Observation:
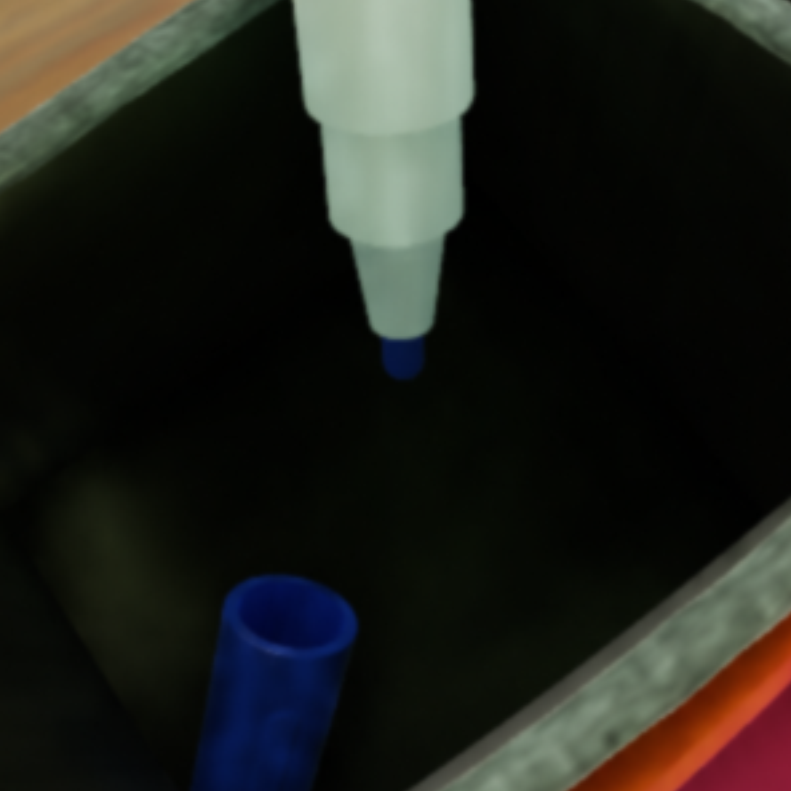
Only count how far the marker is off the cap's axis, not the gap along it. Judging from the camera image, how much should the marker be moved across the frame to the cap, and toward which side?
5.6 mm toward the left
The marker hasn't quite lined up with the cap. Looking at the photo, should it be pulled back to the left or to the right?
It should be pulled back to the left.
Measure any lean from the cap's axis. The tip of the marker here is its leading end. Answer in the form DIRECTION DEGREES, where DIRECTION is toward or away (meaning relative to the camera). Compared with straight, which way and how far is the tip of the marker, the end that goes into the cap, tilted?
away 13.6
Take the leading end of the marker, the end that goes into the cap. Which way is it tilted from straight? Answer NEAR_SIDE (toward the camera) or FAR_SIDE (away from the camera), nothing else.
FAR_SIDE
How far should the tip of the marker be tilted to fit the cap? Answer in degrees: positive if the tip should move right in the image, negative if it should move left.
-12.6°
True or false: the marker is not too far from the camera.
True
